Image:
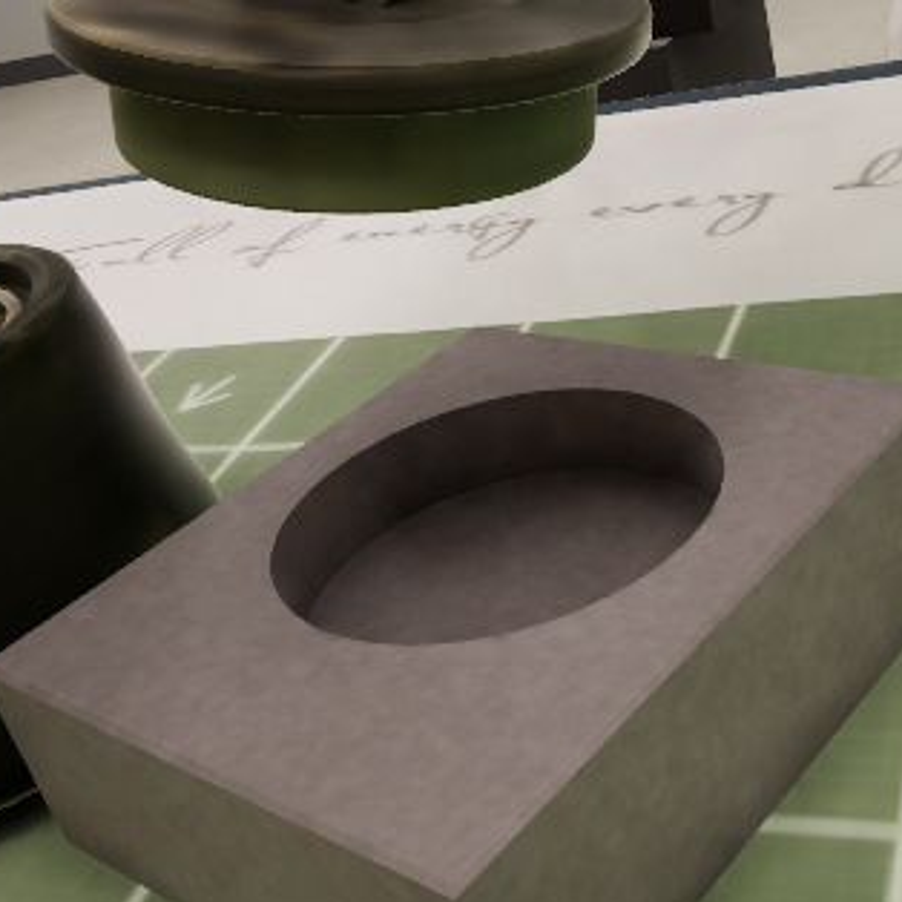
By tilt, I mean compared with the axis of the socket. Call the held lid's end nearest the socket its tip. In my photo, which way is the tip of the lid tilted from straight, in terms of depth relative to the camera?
Away from the camera
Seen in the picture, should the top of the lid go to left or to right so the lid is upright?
left
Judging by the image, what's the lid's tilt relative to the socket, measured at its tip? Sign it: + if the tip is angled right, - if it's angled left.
-14°
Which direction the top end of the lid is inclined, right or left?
It is inclined to the right.
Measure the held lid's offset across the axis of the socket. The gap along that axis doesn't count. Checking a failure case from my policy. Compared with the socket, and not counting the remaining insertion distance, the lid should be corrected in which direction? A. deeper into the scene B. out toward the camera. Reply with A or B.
A
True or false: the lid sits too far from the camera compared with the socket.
False
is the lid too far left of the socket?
yes
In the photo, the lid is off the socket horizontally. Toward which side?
The left side
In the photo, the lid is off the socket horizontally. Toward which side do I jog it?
The right side
